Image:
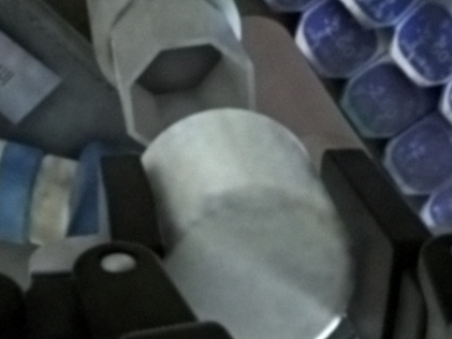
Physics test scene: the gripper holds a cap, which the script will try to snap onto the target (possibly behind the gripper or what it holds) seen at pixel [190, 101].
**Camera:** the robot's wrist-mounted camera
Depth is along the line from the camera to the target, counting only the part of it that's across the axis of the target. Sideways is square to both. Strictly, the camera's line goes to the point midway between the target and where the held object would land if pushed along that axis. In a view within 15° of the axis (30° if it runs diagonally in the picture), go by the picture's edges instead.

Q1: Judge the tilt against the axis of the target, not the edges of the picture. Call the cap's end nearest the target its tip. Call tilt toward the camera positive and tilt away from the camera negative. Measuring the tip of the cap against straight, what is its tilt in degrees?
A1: -4.3°

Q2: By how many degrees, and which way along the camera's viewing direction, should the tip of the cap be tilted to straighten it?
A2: 4.3° toward the camera

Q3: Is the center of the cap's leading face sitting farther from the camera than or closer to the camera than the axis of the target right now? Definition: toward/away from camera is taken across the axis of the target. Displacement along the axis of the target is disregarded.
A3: farther

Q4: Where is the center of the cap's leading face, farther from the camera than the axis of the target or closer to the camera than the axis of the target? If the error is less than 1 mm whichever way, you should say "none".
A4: farther

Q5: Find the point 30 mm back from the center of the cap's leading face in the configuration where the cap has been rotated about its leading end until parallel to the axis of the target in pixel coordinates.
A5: (253, 282)

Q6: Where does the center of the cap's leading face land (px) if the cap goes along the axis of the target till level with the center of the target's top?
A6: (199, 133)

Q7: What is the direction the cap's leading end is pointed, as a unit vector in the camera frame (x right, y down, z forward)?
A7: [-0.04, -0.39, 0.92]

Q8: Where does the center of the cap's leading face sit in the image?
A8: (220, 191)

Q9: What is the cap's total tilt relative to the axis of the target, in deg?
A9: 4.3 degrees
